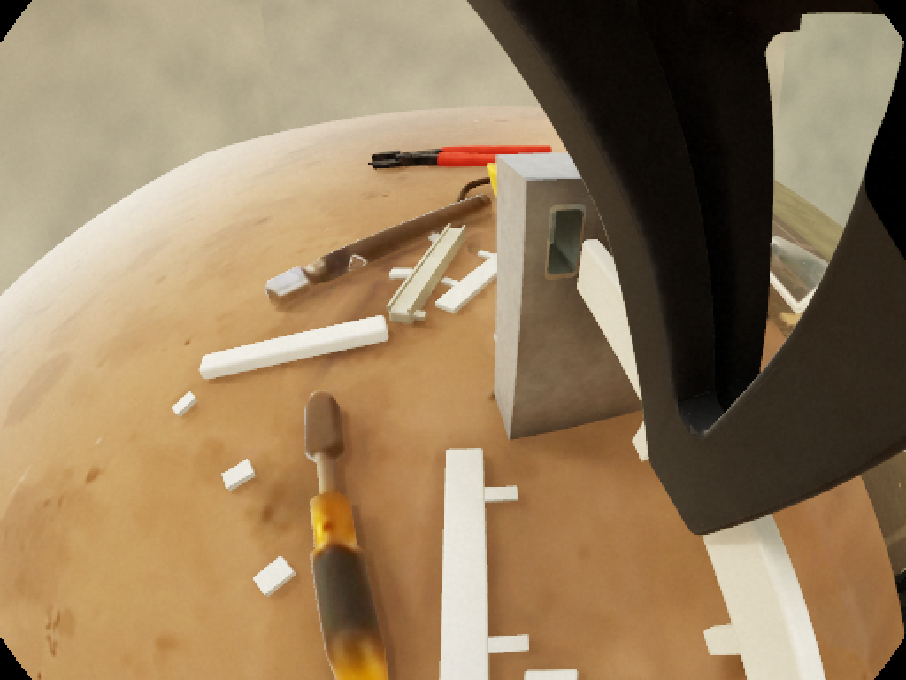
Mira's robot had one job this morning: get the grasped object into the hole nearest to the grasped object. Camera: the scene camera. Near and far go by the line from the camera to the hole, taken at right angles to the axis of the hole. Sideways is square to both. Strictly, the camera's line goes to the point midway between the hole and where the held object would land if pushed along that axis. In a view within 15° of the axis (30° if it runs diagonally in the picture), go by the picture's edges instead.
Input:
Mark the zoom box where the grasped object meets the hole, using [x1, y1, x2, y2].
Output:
[480, 160, 680, 360]
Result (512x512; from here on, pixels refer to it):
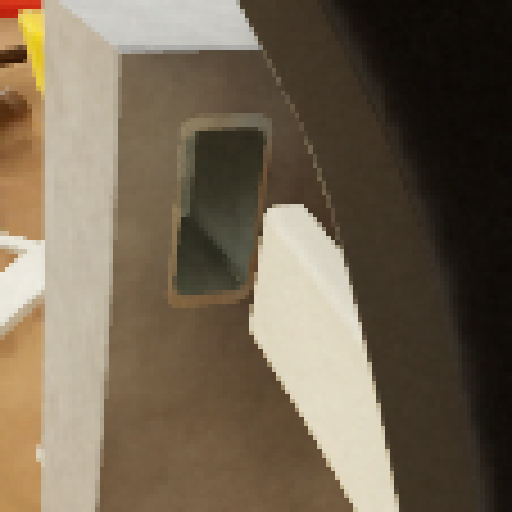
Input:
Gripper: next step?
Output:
Swing the grasped object's back end 4 degrees to the right and 3 degrees toward the viewer, pivoting on its leading end. Roll it 3 degrees clockwise, as seen from its back end. Then slide it straight in.
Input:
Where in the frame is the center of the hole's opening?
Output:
[219, 214]
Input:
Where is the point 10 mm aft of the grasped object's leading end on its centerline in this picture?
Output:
[332, 351]
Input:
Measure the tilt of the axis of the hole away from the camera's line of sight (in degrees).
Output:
36 degrees
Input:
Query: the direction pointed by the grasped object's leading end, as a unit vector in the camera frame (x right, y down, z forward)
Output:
[-0.15, -0.70, 0.69]
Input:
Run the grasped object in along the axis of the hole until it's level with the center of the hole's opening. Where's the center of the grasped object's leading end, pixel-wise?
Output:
[223, 211]
